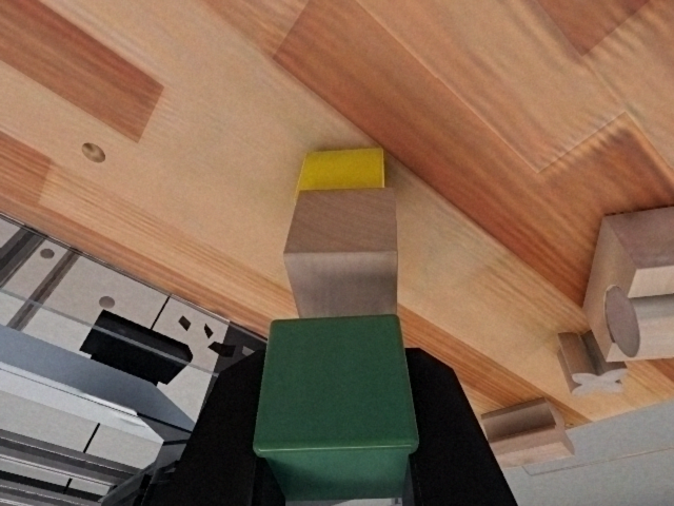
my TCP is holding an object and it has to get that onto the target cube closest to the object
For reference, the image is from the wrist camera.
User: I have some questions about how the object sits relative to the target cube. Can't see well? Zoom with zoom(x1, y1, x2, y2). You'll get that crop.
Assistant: zoom(110, 136, 480, 506)
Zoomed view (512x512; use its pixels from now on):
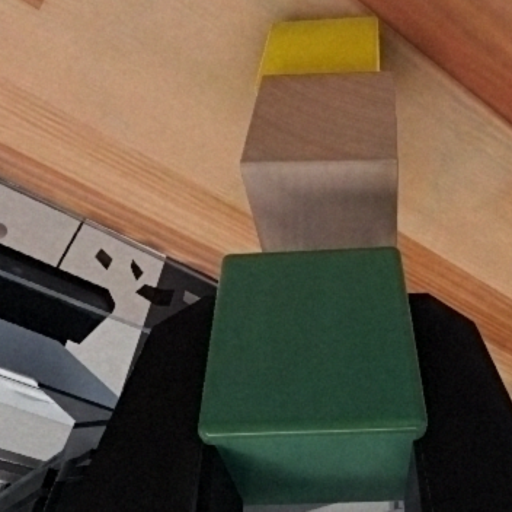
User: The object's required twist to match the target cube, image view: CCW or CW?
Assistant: CCW
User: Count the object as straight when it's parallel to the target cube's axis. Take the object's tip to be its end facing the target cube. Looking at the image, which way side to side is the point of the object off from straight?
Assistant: Left
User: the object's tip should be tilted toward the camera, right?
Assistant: yes
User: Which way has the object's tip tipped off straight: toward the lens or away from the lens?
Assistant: Away from the lens, by 2°.
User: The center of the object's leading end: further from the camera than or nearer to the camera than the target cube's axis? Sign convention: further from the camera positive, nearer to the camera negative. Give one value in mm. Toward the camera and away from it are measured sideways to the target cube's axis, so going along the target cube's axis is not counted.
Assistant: 0.1
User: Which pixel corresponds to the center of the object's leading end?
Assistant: x=315, y=298
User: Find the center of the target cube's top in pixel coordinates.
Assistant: x=323, y=215
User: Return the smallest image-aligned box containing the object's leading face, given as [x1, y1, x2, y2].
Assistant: [220, 242, 400, 343]
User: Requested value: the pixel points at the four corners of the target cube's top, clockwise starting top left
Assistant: x=237, y=165, x=399, y=163, x=397, y=259, x=262, y=258
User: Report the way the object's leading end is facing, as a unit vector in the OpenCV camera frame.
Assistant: [-0.01, -0.68, 0.73]
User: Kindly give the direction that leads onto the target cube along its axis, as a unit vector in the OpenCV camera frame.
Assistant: [0.08, -0.70, 0.71]
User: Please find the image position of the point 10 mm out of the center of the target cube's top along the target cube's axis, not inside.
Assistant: x=319, y=256
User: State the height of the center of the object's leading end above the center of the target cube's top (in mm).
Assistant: 19.0
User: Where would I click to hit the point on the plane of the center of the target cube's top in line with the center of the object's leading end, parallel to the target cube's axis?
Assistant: x=323, y=216
